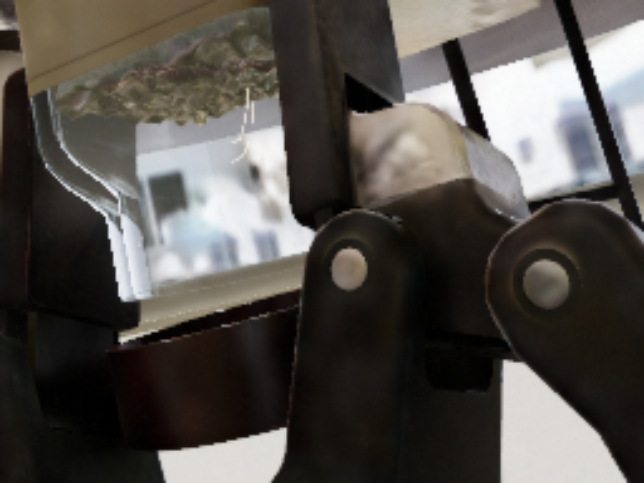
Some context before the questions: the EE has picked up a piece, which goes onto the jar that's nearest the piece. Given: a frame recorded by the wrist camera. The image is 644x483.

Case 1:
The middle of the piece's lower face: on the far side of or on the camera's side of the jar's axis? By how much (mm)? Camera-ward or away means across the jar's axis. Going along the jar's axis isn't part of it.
Unclear from this view: somewhere between 7.0 mm to the camera's side and 21.0 mm to the far side. A closer look or another angle would help.
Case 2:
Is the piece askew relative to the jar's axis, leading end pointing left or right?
Left
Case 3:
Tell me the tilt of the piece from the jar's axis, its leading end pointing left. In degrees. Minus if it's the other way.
3
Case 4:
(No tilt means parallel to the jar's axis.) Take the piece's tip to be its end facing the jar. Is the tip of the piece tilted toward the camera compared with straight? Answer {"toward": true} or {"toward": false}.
{"toward": true}
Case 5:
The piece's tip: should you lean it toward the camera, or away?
away
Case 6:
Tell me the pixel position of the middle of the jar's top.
[258, 271]
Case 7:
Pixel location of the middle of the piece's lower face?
[264, 305]
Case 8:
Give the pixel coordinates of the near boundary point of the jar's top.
[256, 262]
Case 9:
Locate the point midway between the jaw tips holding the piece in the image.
[185, 20]
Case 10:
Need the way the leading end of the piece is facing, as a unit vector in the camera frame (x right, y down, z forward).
[-0.26, -0.94, 0.20]
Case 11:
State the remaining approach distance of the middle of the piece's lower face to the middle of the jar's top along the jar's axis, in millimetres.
4.7 mm
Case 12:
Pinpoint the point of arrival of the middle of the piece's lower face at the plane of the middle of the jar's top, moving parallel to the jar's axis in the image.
[257, 270]
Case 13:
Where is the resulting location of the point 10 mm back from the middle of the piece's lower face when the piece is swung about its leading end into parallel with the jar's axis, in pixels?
[280, 381]
